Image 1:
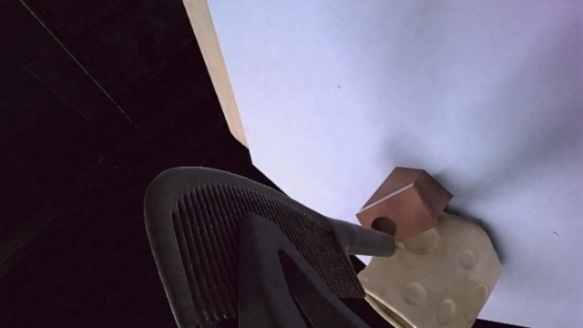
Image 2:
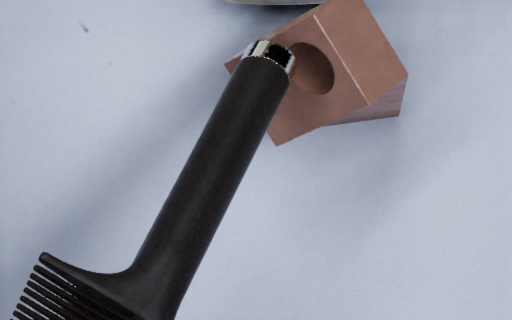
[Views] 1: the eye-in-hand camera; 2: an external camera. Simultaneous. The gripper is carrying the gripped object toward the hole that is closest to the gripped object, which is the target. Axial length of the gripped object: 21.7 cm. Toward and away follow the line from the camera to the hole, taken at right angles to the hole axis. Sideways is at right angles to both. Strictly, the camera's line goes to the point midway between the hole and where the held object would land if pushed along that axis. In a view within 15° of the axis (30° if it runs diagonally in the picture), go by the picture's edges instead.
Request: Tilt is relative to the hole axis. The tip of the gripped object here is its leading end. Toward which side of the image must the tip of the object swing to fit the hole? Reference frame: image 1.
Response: Left

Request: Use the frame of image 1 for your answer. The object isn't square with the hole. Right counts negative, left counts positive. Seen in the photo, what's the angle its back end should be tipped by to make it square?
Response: -17.5°

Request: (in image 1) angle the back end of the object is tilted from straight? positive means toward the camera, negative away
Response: +12.3°

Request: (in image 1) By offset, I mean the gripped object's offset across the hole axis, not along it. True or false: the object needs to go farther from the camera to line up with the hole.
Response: False

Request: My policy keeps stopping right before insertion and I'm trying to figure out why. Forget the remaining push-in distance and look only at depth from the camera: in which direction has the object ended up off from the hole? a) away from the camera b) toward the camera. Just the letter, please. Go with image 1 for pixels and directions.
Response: a

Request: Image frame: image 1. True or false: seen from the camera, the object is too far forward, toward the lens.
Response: False

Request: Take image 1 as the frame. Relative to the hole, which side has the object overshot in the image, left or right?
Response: Right
